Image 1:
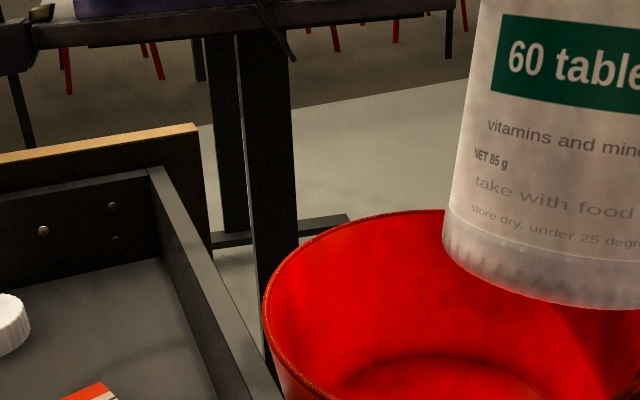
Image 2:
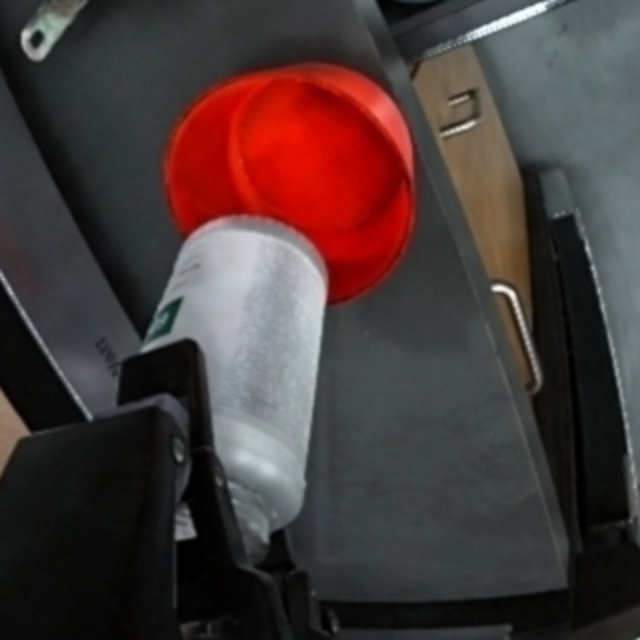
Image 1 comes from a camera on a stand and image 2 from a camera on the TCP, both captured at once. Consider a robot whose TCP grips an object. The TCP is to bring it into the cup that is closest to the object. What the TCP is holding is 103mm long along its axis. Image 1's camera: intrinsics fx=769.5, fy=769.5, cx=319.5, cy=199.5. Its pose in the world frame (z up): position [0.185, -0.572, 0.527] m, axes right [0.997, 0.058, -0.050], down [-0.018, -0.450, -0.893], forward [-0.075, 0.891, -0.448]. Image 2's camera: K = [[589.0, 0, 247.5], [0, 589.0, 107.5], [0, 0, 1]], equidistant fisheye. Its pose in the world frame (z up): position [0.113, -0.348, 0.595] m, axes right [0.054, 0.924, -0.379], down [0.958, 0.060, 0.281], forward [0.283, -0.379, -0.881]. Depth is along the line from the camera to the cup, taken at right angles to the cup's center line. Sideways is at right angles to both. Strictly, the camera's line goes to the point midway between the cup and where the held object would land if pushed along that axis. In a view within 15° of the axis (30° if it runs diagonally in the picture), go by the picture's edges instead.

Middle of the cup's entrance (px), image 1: (451, 300)
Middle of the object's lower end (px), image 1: (555, 268)
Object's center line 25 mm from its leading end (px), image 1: (576, 162)
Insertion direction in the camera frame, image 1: [0.05, 0.89, 0.45]
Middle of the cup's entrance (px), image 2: (280, 200)
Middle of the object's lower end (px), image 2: (253, 270)
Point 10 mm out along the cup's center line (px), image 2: (270, 213)
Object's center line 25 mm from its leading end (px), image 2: (241, 320)
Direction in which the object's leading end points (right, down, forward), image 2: [0.17, -0.42, 0.89]
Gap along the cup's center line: 12.5 mm
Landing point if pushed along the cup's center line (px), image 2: (266, 253)
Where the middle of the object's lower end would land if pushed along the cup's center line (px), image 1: (550, 314)
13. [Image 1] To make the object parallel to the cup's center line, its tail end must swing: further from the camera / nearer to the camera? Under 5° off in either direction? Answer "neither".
Nearer
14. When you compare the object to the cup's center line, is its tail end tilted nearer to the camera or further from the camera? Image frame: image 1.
Further
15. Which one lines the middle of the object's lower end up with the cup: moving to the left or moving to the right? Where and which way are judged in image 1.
Left
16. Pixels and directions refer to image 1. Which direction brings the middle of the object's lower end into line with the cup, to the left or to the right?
Left
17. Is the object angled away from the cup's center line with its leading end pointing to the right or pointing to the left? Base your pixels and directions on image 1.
Left
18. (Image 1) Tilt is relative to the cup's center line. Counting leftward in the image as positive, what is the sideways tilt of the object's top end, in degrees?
-5.9°
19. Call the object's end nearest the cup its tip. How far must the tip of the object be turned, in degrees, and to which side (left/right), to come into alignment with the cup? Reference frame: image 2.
14.5 degrees, right
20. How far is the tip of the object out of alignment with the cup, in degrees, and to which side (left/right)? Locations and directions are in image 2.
14.5 degrees, left
